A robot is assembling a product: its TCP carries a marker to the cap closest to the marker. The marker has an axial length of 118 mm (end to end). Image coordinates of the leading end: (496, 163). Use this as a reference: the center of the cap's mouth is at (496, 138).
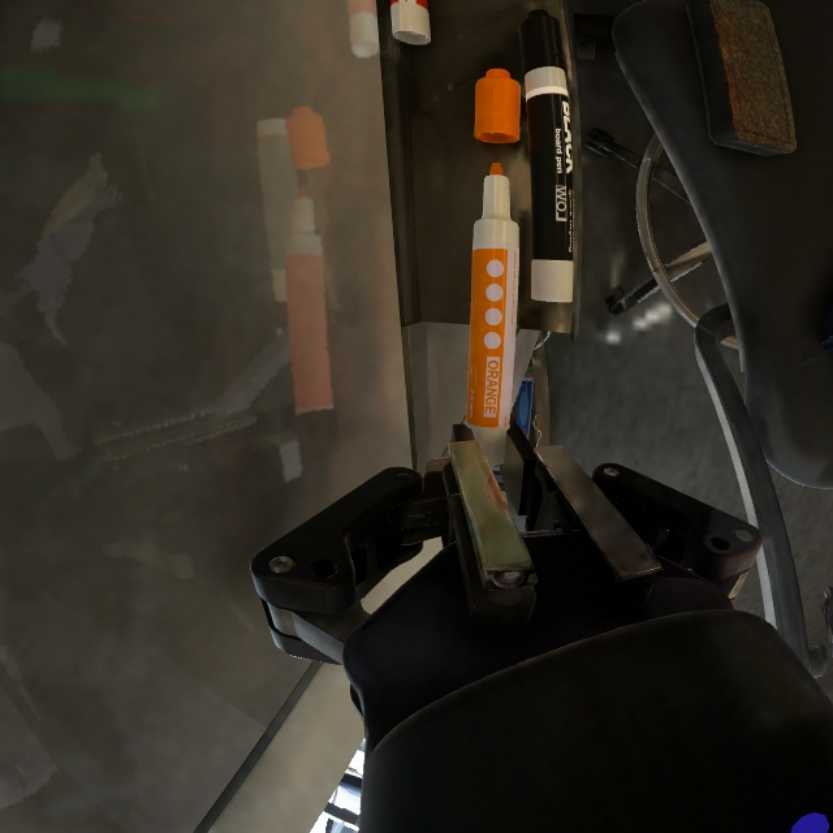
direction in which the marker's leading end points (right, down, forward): [0.03, -0.97, -0.24]
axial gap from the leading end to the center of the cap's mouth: 12.4 mm
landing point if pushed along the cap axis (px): (497, 133)
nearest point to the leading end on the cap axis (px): (495, 166)

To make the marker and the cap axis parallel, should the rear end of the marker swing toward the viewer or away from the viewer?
away

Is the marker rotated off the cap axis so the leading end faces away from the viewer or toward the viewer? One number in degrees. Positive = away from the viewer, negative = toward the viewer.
10

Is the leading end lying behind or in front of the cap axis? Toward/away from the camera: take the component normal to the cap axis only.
in front

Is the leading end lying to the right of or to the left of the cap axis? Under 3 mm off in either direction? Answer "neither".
neither

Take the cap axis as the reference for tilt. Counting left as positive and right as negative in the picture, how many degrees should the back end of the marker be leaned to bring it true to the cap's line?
2°

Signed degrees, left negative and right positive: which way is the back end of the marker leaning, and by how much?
+2°
